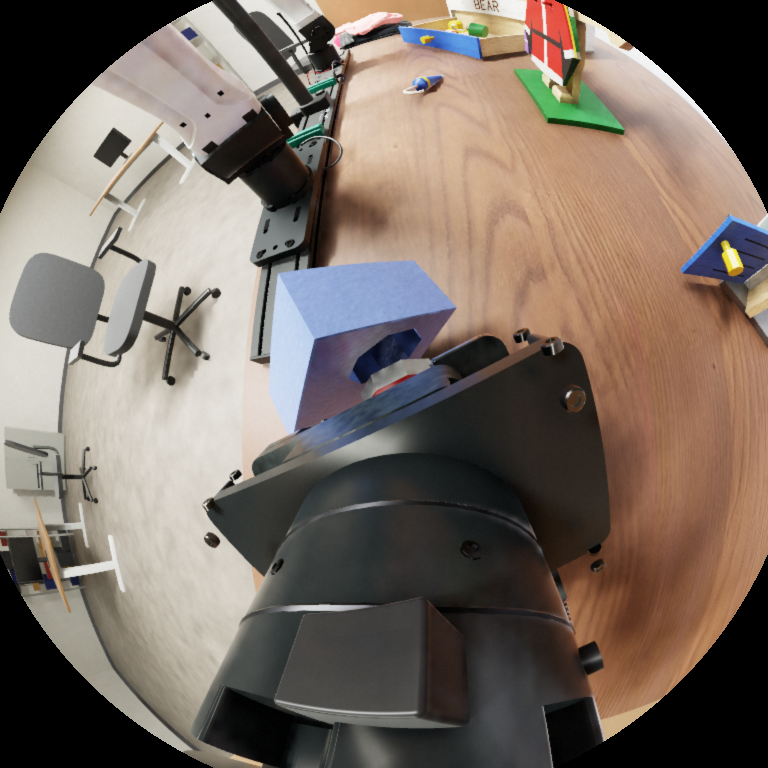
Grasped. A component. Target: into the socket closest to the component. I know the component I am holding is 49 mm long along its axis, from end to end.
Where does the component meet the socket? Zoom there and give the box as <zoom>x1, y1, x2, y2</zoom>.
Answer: <zoom>320, 290, 450, 420</zoom>
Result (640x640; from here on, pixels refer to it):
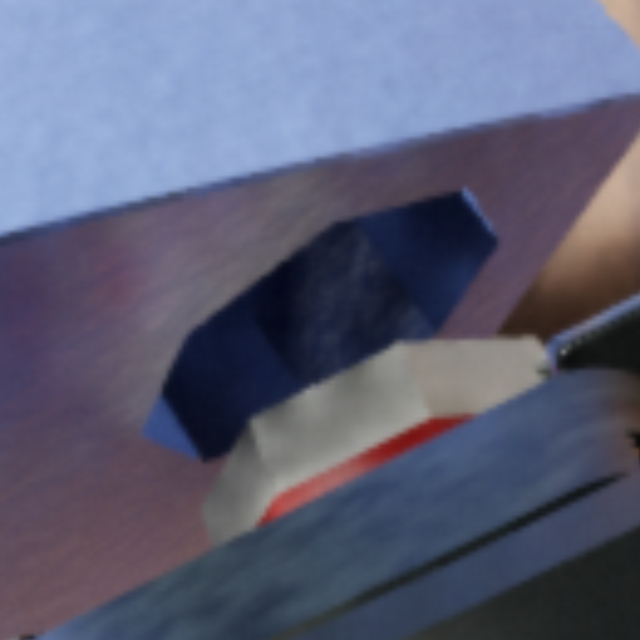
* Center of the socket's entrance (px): (326, 334)
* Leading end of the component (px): (390, 450)
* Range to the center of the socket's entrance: 15.0 cm
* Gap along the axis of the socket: 11.5 mm
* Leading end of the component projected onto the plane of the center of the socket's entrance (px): (334, 368)
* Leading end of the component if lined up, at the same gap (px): (385, 420)
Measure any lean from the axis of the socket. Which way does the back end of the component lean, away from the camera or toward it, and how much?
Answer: Toward the camera, 10 degrees.
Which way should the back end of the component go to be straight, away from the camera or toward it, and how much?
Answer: Away from the camera, 10 degrees.
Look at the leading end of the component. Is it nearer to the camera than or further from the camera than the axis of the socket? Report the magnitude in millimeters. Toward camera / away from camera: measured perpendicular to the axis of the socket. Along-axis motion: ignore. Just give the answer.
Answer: 9.6 mm further
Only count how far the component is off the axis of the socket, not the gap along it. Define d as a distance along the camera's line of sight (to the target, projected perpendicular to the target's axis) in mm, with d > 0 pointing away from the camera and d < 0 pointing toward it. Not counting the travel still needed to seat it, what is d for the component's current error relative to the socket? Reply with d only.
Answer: 9.6
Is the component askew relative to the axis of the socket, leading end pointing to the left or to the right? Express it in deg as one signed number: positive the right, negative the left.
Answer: +11
